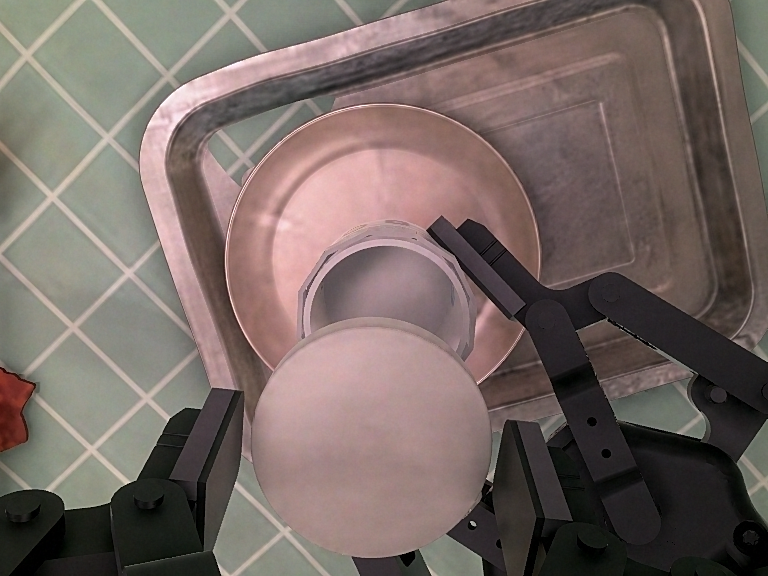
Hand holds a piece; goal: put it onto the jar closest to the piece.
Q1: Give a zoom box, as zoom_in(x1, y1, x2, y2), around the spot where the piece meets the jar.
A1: zoom_in(140, 126, 590, 576)
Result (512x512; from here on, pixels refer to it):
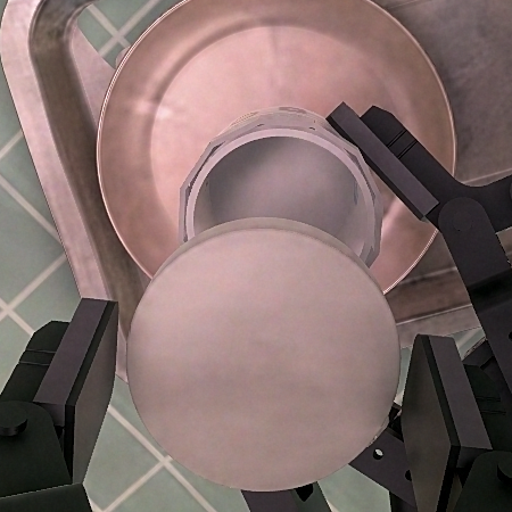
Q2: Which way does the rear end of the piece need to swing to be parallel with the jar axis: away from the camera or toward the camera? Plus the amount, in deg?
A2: away, 3°
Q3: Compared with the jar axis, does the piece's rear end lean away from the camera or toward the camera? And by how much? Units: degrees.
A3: toward, 3°
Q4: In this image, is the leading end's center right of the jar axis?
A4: no
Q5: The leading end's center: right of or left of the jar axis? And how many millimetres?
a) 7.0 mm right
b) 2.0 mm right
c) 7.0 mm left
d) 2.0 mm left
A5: d
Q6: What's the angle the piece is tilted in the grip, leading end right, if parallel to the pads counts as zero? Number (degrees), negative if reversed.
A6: 0
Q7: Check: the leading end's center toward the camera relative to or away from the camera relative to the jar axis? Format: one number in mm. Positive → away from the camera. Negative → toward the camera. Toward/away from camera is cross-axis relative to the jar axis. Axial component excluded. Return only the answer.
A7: 18.1
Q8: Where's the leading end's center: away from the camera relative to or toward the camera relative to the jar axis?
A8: away
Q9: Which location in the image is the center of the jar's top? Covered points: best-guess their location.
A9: (280, 222)
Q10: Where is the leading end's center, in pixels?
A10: (271, 349)
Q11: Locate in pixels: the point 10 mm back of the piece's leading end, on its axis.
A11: (271, 367)
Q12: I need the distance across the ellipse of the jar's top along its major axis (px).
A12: 189 px
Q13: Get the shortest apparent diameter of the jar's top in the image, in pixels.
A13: 182 px
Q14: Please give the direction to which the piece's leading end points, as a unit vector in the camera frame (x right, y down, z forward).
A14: [0.00, -0.15, 0.99]
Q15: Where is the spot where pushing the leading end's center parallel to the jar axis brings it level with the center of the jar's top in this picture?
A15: (272, 294)
